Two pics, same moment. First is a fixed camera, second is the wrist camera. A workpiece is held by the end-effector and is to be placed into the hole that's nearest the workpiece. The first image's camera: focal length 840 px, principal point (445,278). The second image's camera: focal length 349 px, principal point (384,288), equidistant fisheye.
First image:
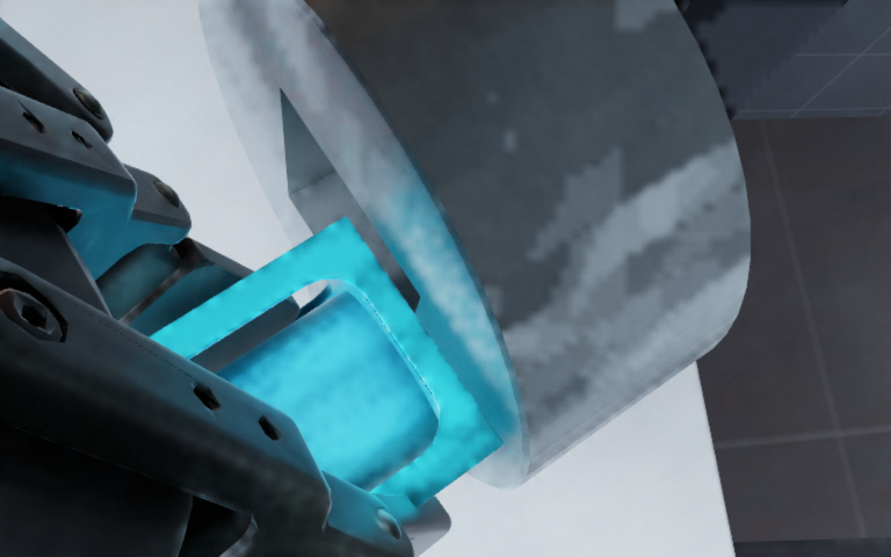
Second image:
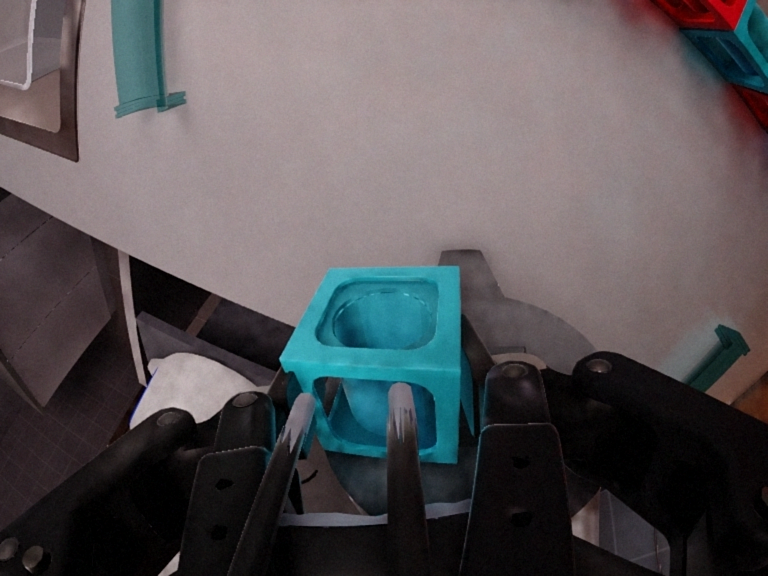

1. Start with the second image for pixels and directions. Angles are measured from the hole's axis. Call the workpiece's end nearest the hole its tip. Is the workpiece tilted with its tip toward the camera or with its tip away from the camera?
It's tilted 4° with its tip toward the camera.
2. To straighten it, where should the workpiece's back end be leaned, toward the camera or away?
It should be leaned toward the camera.
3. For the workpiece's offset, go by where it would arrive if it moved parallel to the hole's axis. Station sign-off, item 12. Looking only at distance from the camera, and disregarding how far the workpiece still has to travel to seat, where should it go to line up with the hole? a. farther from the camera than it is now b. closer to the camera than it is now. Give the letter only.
a
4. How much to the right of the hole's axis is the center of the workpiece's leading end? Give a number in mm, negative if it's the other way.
-28.6
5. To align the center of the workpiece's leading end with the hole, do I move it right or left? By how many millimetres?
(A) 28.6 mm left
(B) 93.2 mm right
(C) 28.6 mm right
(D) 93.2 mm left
C
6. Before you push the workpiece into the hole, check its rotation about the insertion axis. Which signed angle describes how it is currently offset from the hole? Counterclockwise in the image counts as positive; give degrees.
-3°
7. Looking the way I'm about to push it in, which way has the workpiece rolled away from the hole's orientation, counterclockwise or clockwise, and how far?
Clockwise, 3°.
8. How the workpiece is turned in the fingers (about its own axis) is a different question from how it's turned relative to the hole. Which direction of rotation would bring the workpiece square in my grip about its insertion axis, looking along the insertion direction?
Counterclockwise
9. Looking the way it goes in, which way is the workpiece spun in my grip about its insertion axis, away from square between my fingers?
Clockwise
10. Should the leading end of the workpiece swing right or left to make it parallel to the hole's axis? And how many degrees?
1° left
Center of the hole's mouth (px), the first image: (344,239)
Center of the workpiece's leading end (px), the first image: (414,352)
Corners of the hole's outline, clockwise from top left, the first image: (279,86), (421,293), (397,363), (288,199)
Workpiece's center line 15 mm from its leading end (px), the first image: (346,398)
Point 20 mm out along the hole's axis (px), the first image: (256,288)
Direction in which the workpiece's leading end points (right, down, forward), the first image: [0.81, -0.53, 0.24]
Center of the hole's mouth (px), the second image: (474,391)
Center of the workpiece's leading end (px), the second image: (397,405)
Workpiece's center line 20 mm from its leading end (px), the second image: (390,368)
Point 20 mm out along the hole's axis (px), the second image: (478,357)
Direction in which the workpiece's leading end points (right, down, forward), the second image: [0.14, 0.83, 0.54]
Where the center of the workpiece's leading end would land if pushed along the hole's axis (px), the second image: (398,409)
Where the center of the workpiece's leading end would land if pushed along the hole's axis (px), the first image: (427,344)
